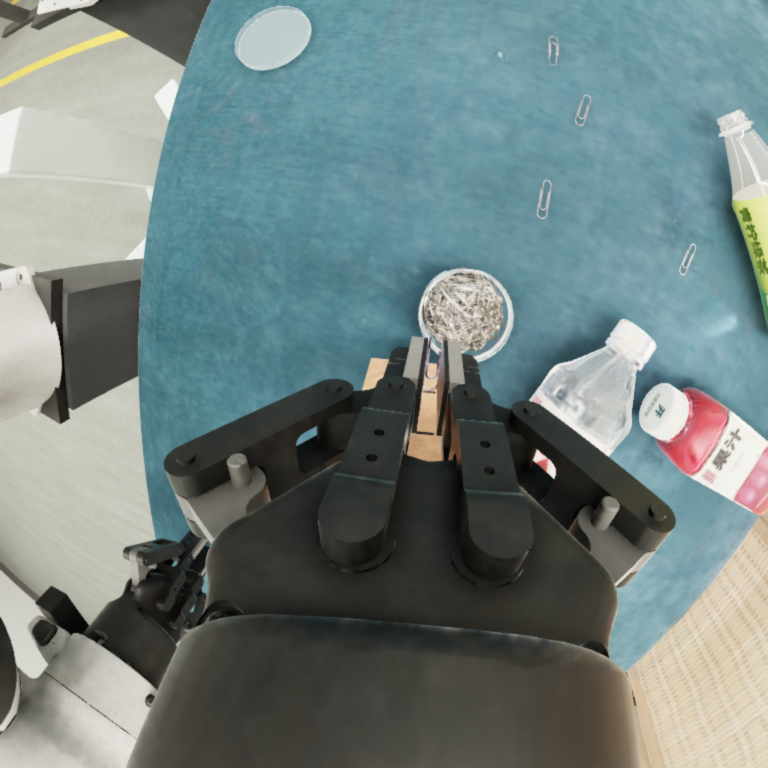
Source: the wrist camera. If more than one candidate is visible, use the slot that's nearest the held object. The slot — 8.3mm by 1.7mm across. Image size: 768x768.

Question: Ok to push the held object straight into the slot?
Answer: Yes. It's lined up and straight, so slide it straight in.

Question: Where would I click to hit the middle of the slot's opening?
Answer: (424, 433)

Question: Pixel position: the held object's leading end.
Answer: (429, 390)

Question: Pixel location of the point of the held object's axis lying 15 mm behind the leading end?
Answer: (432, 362)

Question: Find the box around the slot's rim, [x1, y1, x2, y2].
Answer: [416, 431, 433, 435]

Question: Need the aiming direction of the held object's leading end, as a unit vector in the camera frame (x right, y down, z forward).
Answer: [-0.04, 0.80, 0.60]

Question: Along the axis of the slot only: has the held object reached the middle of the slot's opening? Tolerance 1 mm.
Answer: No

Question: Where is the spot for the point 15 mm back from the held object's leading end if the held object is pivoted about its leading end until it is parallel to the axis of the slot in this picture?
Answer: (432, 362)

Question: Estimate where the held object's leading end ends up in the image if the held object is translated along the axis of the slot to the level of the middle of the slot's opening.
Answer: (424, 433)
